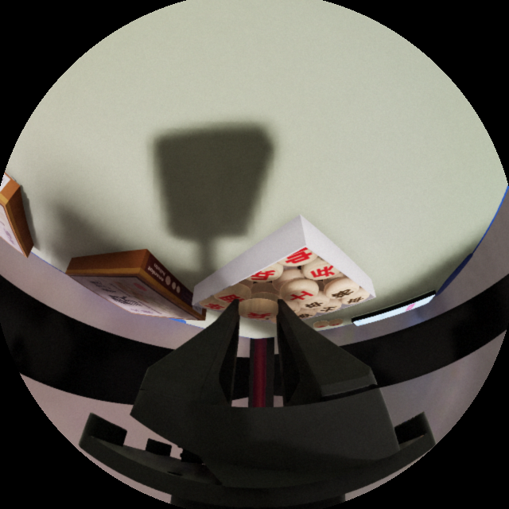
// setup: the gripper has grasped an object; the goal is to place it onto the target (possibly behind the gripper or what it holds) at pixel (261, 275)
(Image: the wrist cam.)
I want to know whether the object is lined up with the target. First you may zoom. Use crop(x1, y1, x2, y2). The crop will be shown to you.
crop(220, 240, 320, 340)
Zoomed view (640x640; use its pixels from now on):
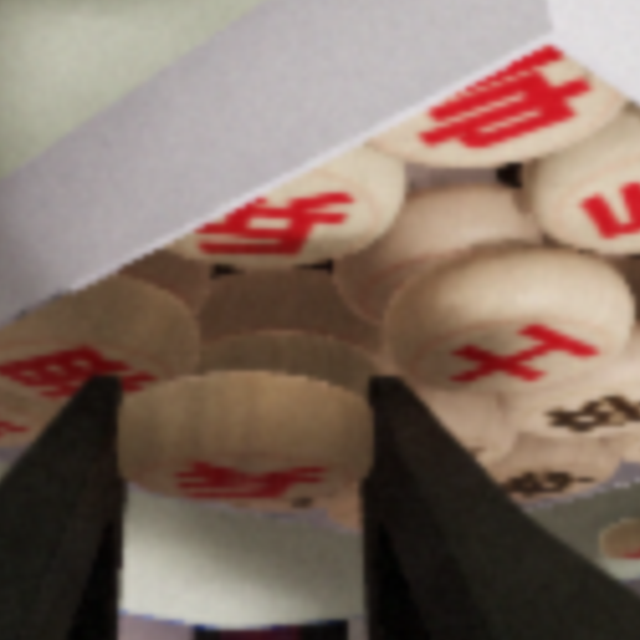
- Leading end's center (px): (244, 404)
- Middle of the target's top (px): (264, 222)
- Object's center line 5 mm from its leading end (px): (244, 452)
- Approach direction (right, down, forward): [0.01, -0.84, 0.55]
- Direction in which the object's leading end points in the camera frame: [0.01, -0.85, 0.53]
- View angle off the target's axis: 63°
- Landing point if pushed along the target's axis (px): (244, 284)

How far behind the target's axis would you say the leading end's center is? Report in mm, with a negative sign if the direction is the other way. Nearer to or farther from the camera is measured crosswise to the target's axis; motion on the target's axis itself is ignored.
15

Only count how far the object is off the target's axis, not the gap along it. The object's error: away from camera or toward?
Away from the camera.
